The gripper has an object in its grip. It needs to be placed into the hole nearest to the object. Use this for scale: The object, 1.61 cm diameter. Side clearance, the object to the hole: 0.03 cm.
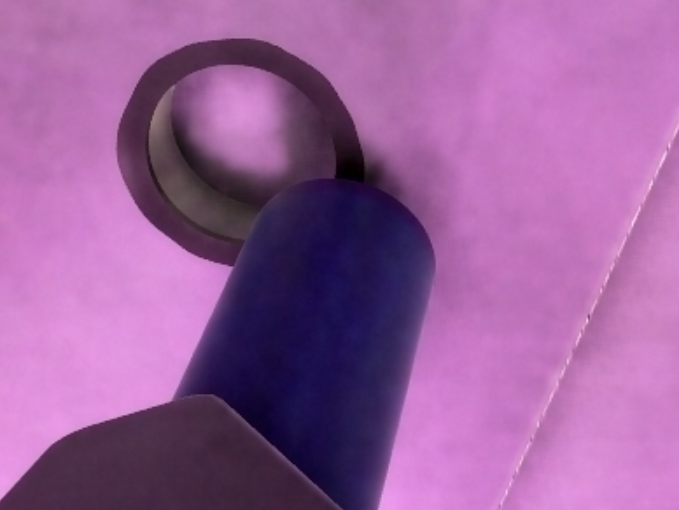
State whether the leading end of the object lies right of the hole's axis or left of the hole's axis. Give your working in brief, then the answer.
Leading end at (341, 256), hole at (239, 157)
Gap along the axis ≈ 4.2 mm
Pushed straight in, it lands at (349, 234)
Its miss has a component of 132.8 px right
Scale that way ≈ 11.41 px/mm
Offset = 132.8 / 11.41 = 11.6 mm
Answer: right

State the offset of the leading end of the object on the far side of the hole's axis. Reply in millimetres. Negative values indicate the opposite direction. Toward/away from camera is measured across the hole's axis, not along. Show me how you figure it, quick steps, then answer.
Leading end at (341, 256), hole at (239, 157)
Gap along the axis ≈ 4.2 mm
Pushed straight in, it lands at (349, 234)
Its miss has a component of 23.2 px farther from the camera
Scale that way ≈ 10.1 px/mm
Offset = 23.2 / 10.1 = 2.3 mm
Answer: 2.3

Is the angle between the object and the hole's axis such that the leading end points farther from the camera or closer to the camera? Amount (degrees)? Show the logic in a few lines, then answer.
If it were straight, the object would be seen about 30° from end-on
It's seen about 36° from end-on
Its tail end leans 36 - 30 = 6° farther from the camera, so its leading end points closer to the camera
Answer: 6° closer
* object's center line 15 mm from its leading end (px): (303, 365)
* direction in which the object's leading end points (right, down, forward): [0.29, -0.55, 0.78]
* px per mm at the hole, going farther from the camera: 10.2
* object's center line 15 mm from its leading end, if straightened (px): (308, 349)
